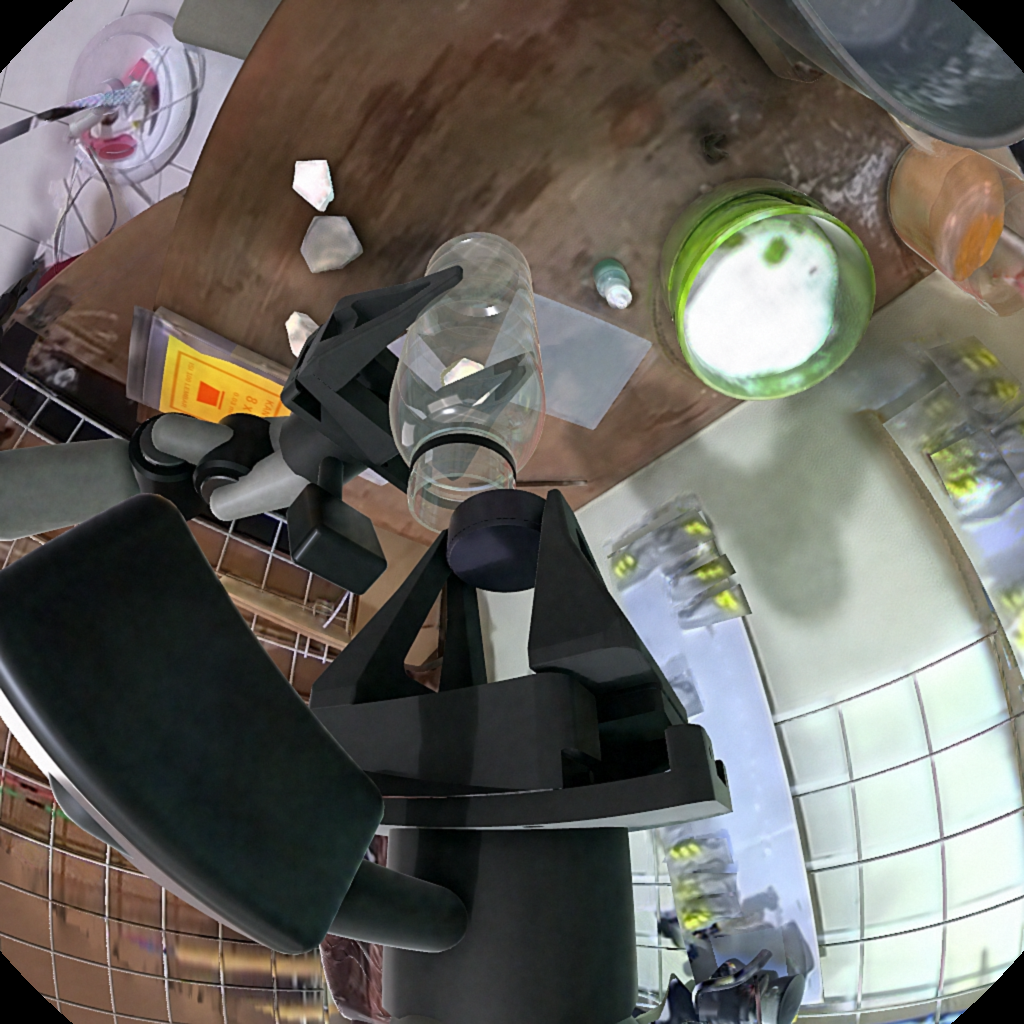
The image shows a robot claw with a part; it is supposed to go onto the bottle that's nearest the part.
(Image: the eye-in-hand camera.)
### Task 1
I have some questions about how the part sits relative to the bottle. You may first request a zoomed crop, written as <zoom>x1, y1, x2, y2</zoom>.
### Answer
<zoom>400, 370, 690, 660</zoom>
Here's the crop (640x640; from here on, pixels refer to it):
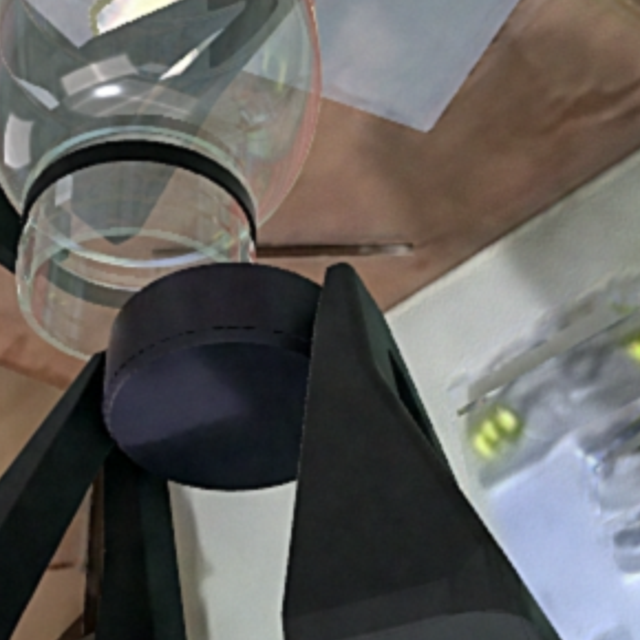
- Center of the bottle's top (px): (134, 305)
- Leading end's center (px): (232, 351)
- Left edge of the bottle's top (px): (17, 302)
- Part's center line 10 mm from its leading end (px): (233, 402)
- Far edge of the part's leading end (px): (226, 426)
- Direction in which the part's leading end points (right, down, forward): [-0.02, -0.73, 0.68]
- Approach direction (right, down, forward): [-0.01, -0.81, 0.59]
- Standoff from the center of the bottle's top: 6 mm
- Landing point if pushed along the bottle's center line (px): (232, 318)
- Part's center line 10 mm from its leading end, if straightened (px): (233, 407)
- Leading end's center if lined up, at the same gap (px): (132, 338)
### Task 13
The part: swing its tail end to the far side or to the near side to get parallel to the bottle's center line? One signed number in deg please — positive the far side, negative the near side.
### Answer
7
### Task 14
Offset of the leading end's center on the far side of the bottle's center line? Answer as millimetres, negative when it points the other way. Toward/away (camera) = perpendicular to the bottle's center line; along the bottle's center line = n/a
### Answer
3
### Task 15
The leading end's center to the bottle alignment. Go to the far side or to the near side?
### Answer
Near side
